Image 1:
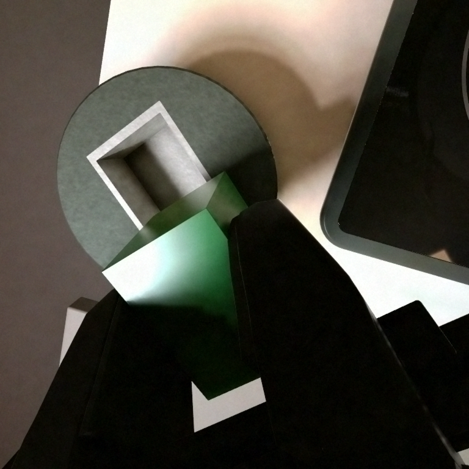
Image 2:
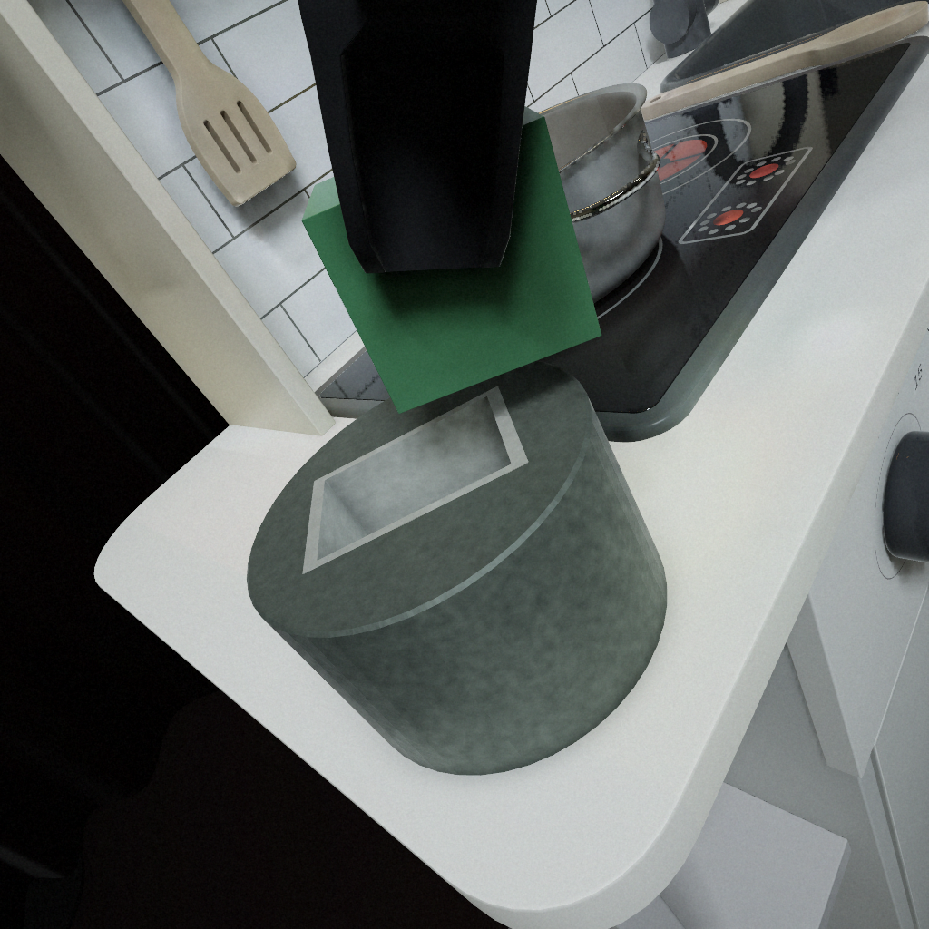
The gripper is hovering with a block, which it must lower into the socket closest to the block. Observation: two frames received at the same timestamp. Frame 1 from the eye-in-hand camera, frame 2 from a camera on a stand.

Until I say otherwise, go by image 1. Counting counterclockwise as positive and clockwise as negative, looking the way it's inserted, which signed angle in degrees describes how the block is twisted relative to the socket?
-2°
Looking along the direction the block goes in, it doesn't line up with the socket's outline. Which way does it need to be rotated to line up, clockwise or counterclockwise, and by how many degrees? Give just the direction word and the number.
counterclockwise 2
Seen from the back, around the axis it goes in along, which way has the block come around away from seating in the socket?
Clockwise
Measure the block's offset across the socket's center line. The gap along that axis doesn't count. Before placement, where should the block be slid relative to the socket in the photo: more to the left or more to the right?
It should be slid more to the left.
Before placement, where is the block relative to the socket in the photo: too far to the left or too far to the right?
It's too far to the right.
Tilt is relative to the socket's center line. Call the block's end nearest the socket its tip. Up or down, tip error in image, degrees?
Up 6°
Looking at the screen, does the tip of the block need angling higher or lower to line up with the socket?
Lower
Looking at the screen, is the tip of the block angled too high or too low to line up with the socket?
Too high
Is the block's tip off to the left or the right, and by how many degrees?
The left, 2°
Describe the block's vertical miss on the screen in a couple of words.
Too far down
